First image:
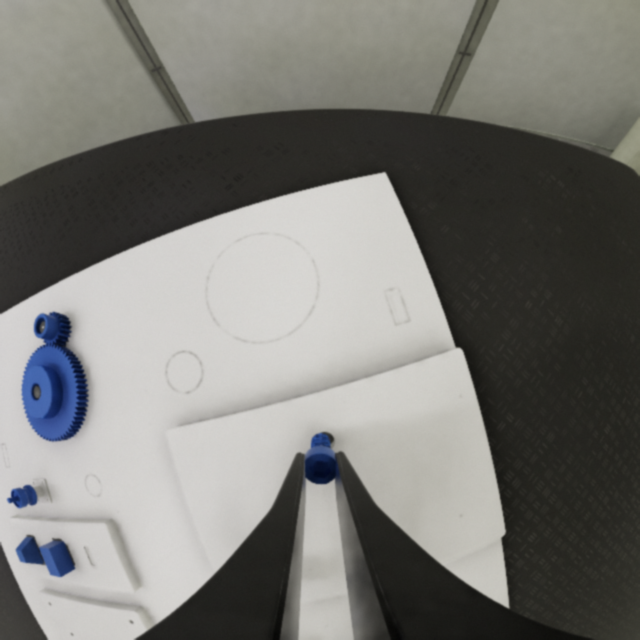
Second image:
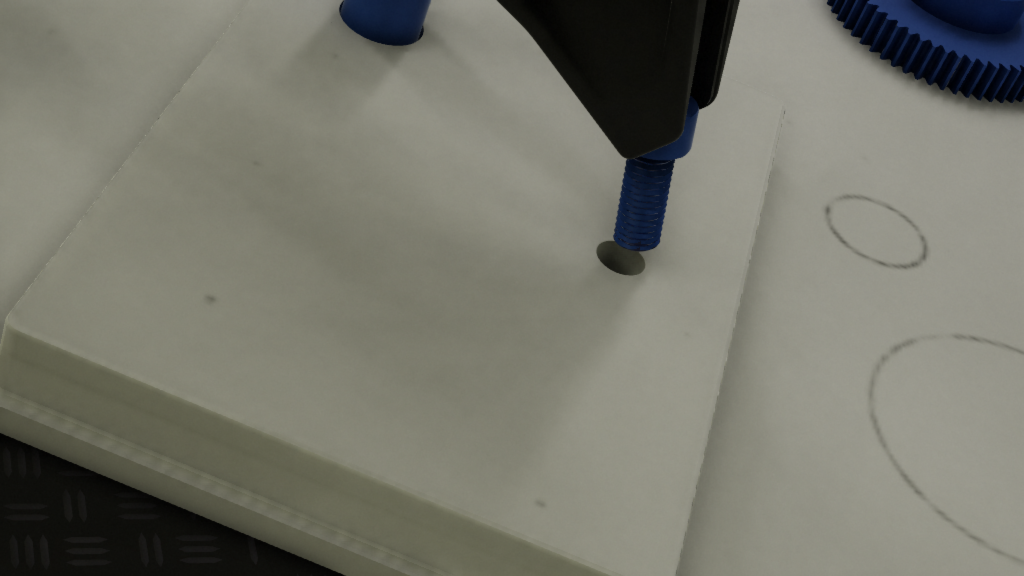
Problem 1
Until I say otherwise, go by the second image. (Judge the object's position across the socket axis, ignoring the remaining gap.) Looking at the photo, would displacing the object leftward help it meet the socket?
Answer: Yes
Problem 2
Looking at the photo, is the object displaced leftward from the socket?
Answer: No
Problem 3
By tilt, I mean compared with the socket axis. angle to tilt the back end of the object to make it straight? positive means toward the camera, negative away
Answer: +2°
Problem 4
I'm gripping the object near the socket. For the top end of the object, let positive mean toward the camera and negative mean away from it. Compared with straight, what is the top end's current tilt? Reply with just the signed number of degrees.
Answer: -2
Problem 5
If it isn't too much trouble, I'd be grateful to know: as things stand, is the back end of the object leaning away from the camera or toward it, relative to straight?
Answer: Away
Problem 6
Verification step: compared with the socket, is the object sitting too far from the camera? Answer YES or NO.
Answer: YES
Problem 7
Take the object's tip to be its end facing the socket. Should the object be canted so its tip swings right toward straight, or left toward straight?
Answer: Left
